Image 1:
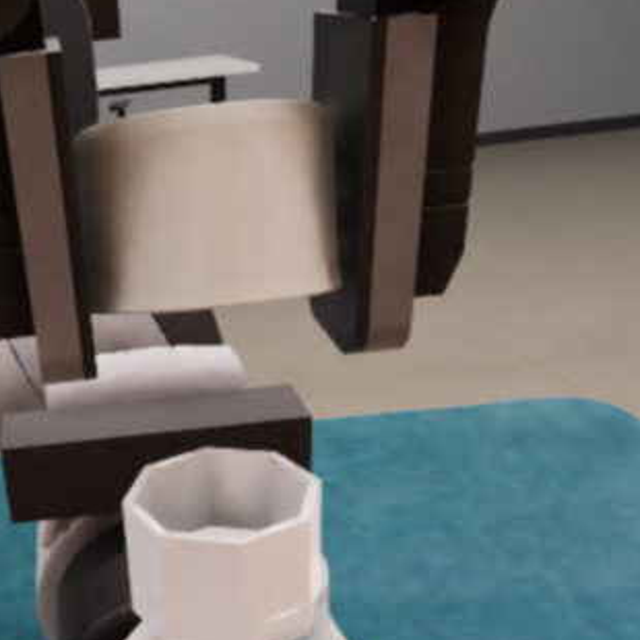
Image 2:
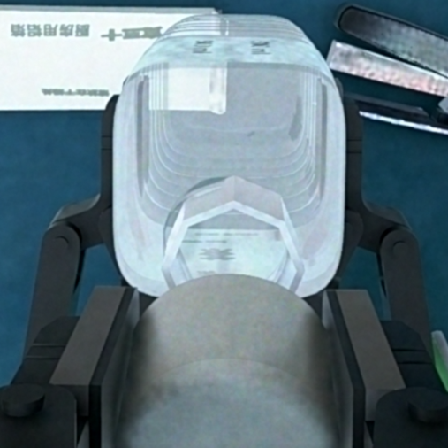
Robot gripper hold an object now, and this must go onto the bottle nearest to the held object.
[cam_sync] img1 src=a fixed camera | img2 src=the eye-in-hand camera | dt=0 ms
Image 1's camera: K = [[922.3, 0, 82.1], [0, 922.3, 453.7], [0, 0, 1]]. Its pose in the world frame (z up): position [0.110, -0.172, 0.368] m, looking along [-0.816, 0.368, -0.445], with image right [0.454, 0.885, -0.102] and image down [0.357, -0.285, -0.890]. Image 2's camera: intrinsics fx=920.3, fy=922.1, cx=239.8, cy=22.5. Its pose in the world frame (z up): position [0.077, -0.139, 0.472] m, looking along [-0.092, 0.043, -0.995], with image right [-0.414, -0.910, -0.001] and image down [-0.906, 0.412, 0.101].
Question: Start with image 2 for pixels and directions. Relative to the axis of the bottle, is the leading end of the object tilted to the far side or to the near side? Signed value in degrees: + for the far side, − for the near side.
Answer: -13
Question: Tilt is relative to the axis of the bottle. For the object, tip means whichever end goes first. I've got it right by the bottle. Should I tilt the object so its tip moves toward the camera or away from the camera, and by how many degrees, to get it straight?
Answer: Tip away from the camera, 13°
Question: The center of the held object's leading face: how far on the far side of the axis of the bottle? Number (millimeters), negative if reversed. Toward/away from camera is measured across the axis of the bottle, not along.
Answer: +5.0
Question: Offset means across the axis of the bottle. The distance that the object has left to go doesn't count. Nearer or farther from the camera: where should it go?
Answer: nearer
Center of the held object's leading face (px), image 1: (209, 298)
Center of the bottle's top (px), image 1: (221, 490)
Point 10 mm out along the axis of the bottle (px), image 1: (218, 422)
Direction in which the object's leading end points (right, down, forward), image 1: [0.10, 0.97, 0.23]
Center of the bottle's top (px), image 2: (232, 271)
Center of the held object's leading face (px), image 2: (230, 360)
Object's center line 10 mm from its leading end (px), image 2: (228, 405)
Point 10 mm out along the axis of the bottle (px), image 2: (232, 292)
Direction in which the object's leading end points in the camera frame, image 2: [0.01, -0.33, 0.94]
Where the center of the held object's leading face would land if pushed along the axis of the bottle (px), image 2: (231, 297)
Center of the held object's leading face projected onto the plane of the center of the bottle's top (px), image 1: (216, 473)
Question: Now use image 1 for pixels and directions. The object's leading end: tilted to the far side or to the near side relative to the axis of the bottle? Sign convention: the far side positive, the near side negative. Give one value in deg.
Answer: -13
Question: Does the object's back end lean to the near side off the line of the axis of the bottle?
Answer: No
